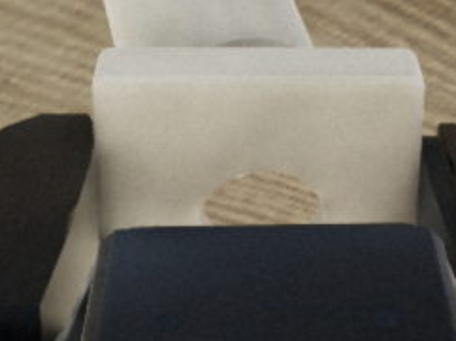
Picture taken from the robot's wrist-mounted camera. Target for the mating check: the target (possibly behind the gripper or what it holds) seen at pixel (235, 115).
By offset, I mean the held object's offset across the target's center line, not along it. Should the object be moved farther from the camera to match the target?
No
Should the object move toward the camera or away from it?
toward
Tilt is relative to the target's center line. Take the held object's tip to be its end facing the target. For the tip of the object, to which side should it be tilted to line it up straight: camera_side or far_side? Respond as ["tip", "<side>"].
["tip", "camera_side"]
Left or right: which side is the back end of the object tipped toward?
Left
